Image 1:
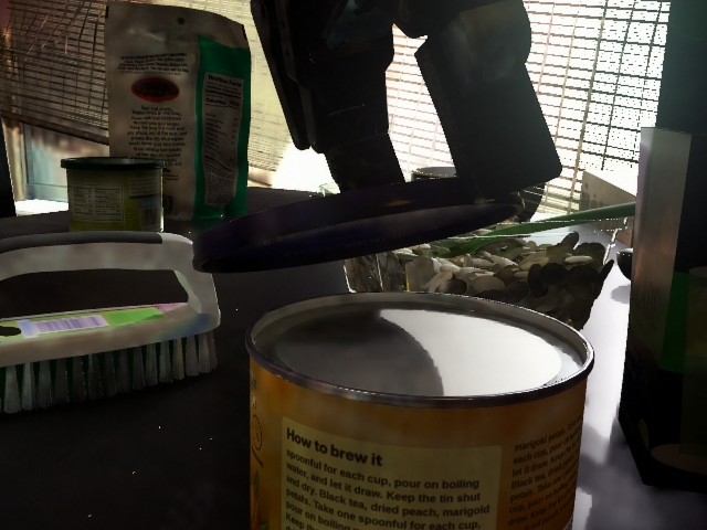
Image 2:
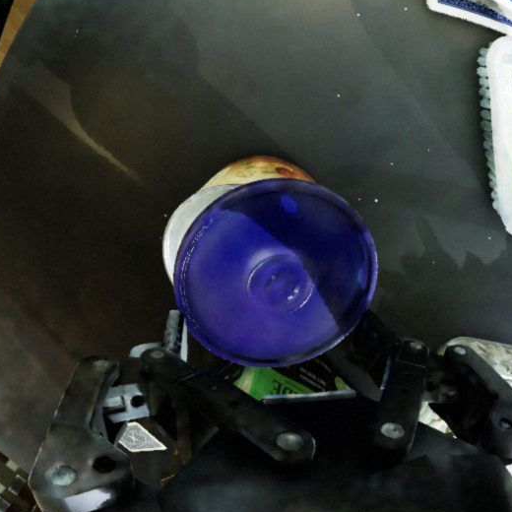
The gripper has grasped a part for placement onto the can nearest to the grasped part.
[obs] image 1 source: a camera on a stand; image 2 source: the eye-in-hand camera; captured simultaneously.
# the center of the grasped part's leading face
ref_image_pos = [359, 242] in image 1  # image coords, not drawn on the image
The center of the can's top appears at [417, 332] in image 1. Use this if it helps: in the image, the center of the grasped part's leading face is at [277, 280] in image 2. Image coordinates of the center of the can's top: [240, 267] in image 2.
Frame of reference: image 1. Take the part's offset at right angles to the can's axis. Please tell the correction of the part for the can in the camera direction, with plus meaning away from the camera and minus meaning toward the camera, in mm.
-17 mm

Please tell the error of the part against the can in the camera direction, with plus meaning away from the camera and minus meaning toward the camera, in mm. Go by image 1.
+17 mm

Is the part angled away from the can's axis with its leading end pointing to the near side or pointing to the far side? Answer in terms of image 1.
near side

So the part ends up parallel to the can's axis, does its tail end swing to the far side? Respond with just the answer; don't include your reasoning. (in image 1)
no
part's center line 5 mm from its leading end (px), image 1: [356, 224]
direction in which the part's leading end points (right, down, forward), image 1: [0.18, 0.98, -0.08]
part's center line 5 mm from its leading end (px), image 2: [280, 286]
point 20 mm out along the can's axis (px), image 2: [229, 290]
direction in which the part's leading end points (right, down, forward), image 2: [-0.01, -0.48, 0.88]
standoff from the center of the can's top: 19 mm
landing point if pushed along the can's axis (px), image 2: [284, 258]
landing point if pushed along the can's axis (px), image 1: [357, 311]
